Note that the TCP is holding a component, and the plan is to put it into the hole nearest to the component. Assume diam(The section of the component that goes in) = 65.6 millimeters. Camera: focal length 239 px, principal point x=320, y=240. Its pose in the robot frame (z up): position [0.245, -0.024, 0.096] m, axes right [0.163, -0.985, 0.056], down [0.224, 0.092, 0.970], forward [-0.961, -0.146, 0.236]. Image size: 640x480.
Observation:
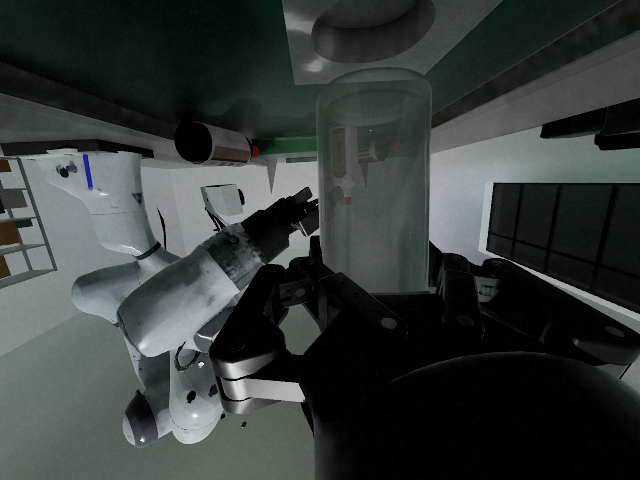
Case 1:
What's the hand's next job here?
Swing the component's back end 7° farther from the camera, pivoting on its leading end. Move the component 0.5 mm closer to the camera. Then guide it straight in.
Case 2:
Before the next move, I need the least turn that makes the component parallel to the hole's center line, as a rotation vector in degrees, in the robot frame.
[2, -7, 0]
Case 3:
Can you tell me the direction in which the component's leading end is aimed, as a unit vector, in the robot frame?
[-0.12, -0.04, -0.99]
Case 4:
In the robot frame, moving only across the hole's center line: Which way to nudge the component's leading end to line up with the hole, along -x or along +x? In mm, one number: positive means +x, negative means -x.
0.4
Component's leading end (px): x=370, y=97
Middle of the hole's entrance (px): x=369, y=35
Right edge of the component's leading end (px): x=428, y=89
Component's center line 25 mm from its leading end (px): x=370, y=140
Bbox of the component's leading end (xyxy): [317, 64, 429, 118]
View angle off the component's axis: 66°
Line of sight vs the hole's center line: 64°
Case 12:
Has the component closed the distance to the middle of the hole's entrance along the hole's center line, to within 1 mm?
No
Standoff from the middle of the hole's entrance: 31.6 mm
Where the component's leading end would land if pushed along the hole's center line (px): x=369, y=35
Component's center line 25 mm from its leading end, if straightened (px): x=370, y=141
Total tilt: 7°
